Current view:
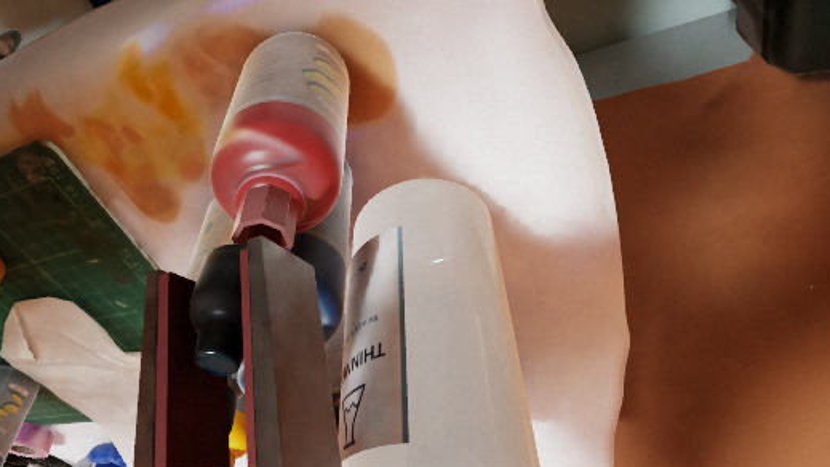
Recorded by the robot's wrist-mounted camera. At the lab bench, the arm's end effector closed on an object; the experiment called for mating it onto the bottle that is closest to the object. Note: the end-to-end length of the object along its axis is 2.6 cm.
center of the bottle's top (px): [261, 241]
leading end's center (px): [242, 270]
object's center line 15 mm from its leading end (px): [229, 321]
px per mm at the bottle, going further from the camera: 3.0
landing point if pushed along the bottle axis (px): [246, 254]

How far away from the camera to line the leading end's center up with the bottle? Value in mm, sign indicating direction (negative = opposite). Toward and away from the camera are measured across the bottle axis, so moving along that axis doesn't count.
-5.5

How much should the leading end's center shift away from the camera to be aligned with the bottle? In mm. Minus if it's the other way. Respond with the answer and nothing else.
-5.5
